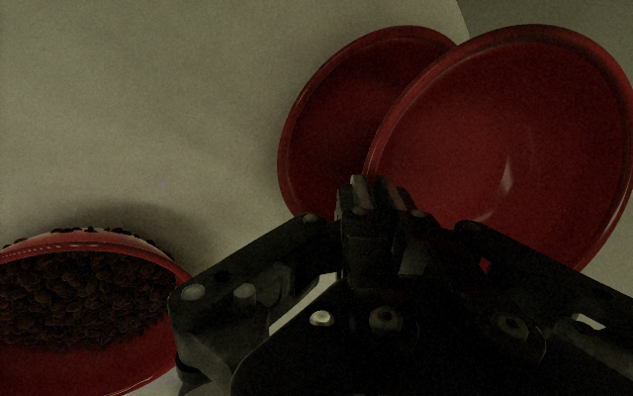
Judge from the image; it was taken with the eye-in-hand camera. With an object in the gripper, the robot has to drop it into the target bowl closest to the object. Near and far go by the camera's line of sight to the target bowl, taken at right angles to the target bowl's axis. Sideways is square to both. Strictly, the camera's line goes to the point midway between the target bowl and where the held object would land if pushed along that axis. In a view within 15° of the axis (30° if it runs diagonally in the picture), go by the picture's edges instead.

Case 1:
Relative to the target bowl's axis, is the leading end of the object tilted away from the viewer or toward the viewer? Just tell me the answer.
away

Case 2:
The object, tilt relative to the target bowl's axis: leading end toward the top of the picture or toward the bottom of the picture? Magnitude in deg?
down, 5 deg

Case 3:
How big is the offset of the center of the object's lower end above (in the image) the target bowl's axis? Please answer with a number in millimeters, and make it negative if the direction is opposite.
15.4

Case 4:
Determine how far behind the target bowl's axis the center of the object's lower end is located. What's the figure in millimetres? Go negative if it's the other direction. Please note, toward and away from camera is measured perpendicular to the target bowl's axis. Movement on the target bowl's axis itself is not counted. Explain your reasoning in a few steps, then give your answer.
Leading end at [448, 168], target bowl at [385, 150]
Gap along the axis ≈ 33.8 mm
Pushed straight in, it lands at [417, 147]
Its miss has a component of 23.4 px away from the viewer
Scale that way ≈ 0.93 px/mm
Offset = 23.4 / 0.93 = 25.2 mm
Answer: 25.2
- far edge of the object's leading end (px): [492, 199]
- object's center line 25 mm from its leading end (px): [470, 178]
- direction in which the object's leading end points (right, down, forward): [-0.19, -0.32, 0.93]
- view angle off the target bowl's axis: 45 deg
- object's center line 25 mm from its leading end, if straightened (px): [475, 187]
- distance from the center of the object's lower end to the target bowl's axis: 29.4 mm
